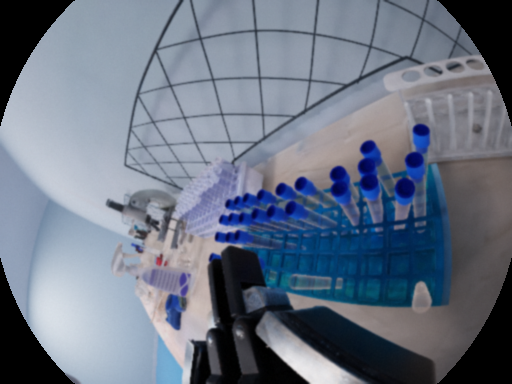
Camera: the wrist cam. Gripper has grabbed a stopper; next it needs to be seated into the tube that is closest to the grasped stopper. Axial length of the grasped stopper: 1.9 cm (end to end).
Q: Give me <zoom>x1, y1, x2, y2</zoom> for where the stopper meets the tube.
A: <zoom>220, 220, 320, 320</zoom>
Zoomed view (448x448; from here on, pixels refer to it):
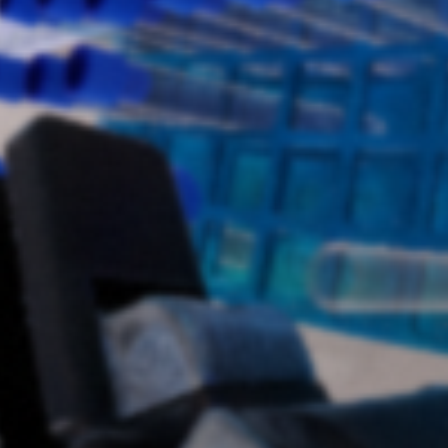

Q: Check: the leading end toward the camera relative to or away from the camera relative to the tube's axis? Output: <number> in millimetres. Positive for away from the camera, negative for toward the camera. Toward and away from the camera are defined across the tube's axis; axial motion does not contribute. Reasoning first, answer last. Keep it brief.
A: Leading end at (177, 197), tube at (331, 276)
Gap along the axis ≈ 34.7 mm
Pushed straight in, it lands at (324, 222)
Its miss has a component of 14.6 px away from the camera
Scale that way ≈ 4.63 px/mm
Offset = 14.6 / 4.63 = 3.2 mm
Final answer: 3.2

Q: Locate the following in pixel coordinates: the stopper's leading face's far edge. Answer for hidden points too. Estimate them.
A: (151, 195)

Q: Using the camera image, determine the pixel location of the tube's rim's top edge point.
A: (335, 247)

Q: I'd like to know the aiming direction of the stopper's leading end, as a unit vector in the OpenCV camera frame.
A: [0.67, 0.22, 0.71]

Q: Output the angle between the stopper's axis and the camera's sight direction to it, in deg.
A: 41°
